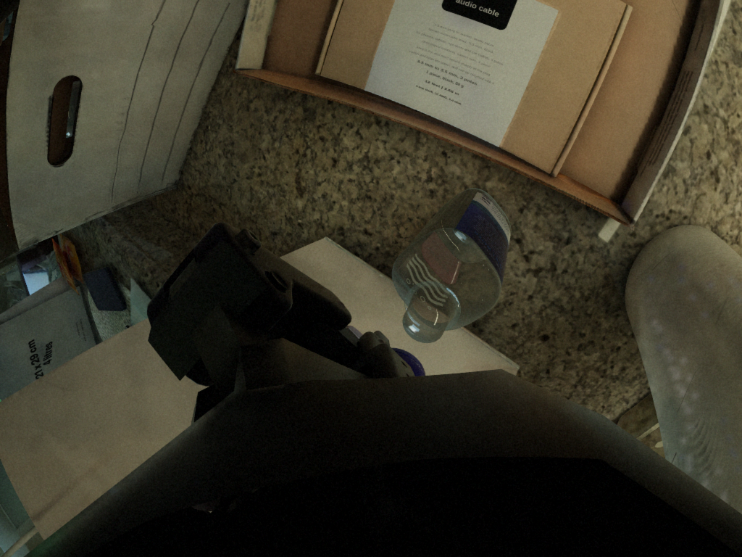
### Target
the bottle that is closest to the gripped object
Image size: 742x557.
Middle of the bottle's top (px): (422, 325)
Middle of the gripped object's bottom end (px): (395, 374)
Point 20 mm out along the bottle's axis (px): (410, 347)
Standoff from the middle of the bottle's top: 37.1 mm
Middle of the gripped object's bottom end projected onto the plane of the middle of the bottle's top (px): (419, 330)
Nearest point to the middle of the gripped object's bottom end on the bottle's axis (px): (398, 370)
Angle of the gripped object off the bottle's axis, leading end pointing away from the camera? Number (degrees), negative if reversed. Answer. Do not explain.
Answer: 12
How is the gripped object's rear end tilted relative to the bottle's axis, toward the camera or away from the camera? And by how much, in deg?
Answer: Toward, 12 deg
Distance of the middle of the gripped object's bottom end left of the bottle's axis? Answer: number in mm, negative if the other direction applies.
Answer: 0.3
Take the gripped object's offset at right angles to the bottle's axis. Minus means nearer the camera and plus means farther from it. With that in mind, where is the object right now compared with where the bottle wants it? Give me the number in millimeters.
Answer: +3.7 mm
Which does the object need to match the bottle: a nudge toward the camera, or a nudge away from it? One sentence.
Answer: It needs a nudge toward the camera.
